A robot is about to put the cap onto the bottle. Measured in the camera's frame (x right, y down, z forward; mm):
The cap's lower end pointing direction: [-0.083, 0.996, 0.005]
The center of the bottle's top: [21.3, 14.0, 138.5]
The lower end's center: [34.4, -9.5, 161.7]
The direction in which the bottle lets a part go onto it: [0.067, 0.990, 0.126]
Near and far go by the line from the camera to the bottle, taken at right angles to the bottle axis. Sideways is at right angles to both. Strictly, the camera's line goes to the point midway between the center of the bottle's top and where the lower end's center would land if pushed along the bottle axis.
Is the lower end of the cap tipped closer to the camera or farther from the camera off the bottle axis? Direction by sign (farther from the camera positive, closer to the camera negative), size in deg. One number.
-8
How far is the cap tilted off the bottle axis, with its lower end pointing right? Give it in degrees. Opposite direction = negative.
-7
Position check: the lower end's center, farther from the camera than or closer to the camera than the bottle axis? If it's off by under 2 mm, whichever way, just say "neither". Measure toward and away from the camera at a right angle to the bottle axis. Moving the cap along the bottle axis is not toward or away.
farther
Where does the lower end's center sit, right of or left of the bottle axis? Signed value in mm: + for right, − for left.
9.7
